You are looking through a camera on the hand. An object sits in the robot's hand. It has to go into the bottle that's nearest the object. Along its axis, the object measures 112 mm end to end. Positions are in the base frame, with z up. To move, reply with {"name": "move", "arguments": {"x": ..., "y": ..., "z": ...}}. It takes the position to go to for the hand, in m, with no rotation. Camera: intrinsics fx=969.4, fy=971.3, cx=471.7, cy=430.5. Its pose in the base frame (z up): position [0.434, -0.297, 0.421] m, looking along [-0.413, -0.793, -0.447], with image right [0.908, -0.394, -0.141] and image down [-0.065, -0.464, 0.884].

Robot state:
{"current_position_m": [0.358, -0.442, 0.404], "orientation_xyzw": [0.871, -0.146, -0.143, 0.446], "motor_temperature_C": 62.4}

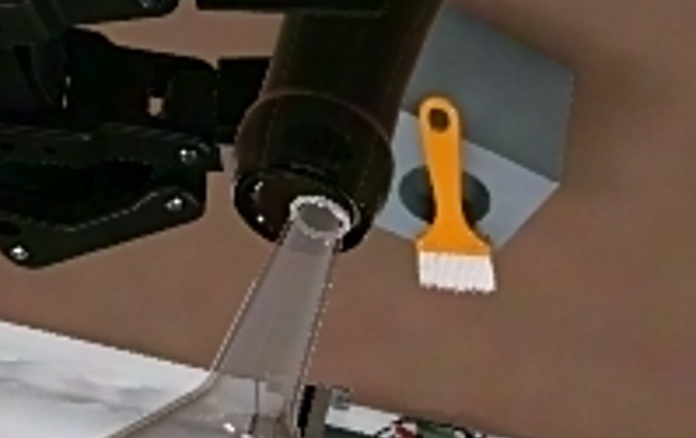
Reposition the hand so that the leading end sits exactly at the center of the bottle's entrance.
{"name": "move", "arguments": {"x": 0.353, "y": -0.442, "z": 0.402}}
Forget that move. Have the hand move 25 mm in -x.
{"name": "move", "arguments": {"x": 0.333, "y": -0.442, "z": 0.404}}
